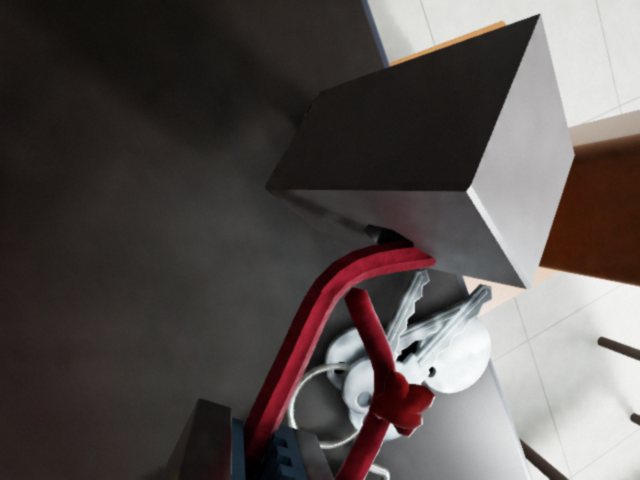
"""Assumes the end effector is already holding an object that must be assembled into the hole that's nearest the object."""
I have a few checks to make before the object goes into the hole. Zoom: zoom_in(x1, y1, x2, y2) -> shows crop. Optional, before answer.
zoom_in(200, 150, 530, 480)
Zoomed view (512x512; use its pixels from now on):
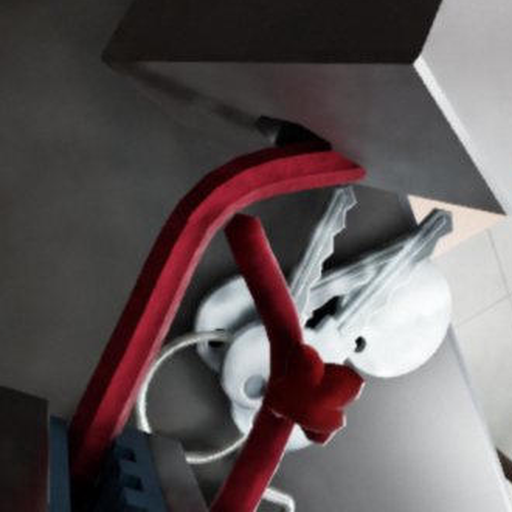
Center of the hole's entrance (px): (293, 138)
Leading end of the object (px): (200, 201)
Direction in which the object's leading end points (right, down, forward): [0.43, -0.89, 0.14]
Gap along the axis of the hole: 1.17 cm
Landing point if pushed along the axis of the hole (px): (243, 113)
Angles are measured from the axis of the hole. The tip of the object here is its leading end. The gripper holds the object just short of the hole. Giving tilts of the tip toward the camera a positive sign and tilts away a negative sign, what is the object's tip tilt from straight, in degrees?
+5.5°
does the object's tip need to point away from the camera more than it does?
yes
